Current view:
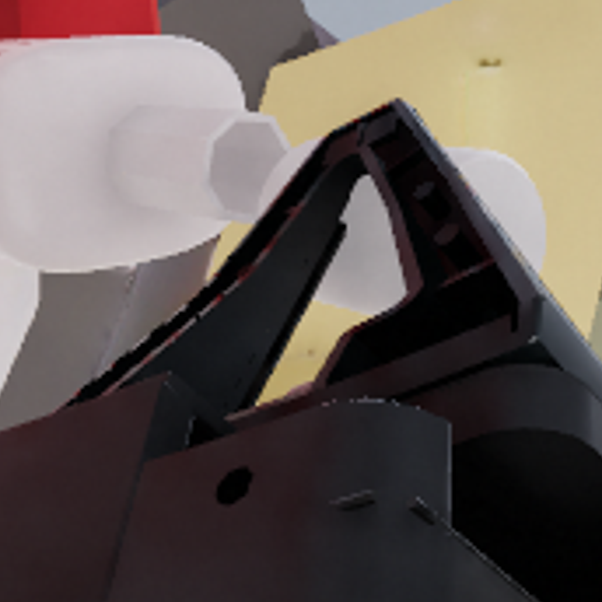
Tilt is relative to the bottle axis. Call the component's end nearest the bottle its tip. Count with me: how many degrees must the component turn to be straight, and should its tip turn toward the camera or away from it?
6.8 degrees, toward the camera.
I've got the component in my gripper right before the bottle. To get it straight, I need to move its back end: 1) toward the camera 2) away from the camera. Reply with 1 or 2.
2
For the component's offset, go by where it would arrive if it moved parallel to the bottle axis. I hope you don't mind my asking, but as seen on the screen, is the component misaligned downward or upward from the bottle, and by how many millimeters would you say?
Downward, 7 mm
